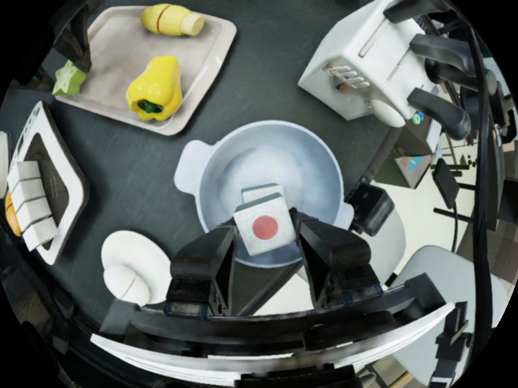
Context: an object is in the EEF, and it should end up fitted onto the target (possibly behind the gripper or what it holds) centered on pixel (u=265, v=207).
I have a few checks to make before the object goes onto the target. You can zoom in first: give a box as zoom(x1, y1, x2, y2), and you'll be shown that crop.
zoom(210, 180, 310, 280)
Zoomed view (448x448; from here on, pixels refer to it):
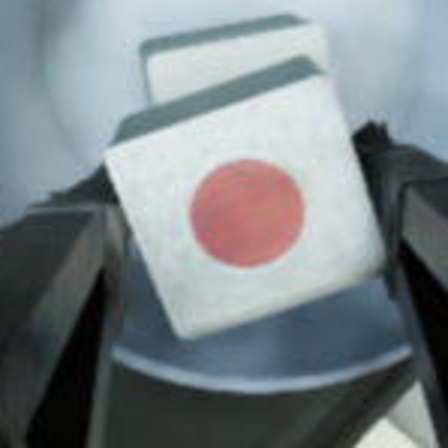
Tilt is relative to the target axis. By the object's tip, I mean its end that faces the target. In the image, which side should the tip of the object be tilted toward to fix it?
Left
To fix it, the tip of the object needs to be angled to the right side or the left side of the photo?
It needs to be angled to the left side.
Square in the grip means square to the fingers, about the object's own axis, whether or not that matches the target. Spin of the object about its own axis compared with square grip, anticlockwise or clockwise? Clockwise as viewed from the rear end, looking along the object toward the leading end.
Anticlockwise
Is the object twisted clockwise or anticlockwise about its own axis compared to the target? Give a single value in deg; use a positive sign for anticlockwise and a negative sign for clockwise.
10
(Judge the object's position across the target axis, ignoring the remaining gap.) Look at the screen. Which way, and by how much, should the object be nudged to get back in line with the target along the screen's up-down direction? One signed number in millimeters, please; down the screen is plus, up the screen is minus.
-5 mm
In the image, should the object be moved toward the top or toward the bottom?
Top
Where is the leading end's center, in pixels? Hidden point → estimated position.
[244, 175]
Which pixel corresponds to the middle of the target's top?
[250, 124]
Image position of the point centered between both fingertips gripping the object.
[240, 164]
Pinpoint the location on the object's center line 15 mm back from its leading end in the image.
[249, 201]
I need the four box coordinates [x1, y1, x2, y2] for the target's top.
[144, 20, 347, 226]
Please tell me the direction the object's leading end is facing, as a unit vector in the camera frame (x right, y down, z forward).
[-0.02, -0.16, 0.99]
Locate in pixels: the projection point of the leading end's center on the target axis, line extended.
[269, 145]
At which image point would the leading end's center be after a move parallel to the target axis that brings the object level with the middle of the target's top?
[227, 151]
